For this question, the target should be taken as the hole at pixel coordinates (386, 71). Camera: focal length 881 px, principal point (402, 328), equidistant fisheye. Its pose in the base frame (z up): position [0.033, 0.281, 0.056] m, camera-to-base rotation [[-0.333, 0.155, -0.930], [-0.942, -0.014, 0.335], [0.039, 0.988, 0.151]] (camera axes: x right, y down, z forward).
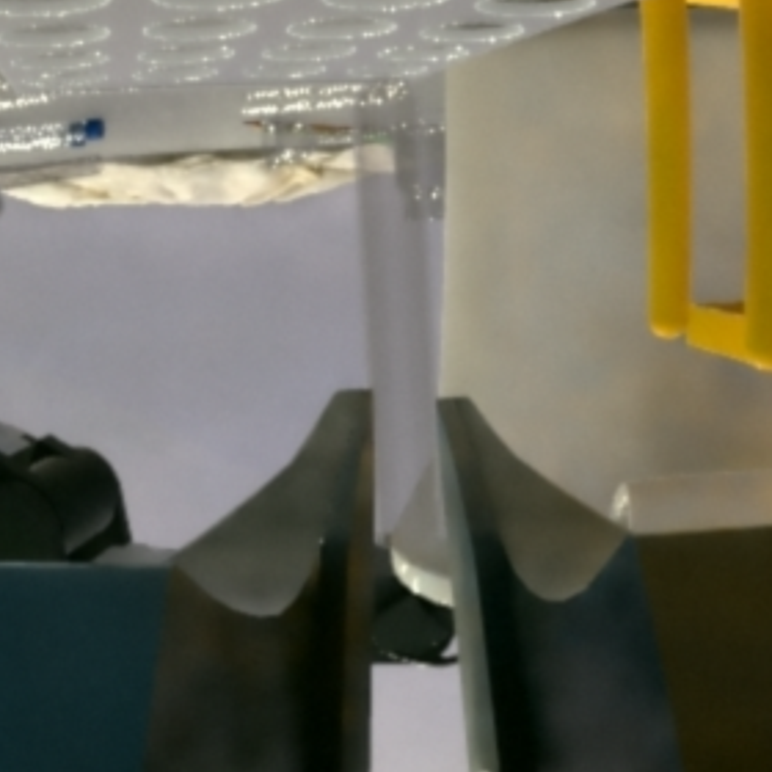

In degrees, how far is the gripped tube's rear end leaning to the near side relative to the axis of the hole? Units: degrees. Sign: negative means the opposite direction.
6
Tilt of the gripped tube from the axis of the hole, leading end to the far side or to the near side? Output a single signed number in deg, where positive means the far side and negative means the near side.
6
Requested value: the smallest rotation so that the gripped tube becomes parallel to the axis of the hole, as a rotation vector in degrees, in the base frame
[-3, -5, 0]
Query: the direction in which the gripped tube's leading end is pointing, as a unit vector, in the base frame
[-0.09, 0.05, -0.99]
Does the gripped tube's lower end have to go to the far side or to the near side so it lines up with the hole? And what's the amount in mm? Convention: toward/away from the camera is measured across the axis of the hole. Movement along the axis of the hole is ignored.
Can't tell exactly from this view: somewhere between 0.0 mm and 15.0 mm to the far side. A closer look or another angle would help.
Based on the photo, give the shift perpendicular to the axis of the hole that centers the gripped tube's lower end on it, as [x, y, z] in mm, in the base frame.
[-8.8, 2.8, 0.0]
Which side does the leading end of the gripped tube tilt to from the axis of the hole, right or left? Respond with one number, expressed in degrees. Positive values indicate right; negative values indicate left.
-1
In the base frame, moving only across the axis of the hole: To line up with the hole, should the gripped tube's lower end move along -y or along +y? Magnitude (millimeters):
2.8 mm +y
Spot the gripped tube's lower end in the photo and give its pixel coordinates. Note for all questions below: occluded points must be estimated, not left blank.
(384, 76)
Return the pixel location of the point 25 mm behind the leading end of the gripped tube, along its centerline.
(392, 224)
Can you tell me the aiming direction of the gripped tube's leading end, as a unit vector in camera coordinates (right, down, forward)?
[-0.05, -1.00, -0.05]
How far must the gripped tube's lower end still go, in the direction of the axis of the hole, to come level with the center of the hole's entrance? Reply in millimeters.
2.2 mm
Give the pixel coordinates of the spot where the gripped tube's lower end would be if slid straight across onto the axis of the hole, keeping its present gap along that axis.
(387, 83)
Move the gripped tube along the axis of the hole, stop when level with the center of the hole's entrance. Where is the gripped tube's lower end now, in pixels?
(384, 63)
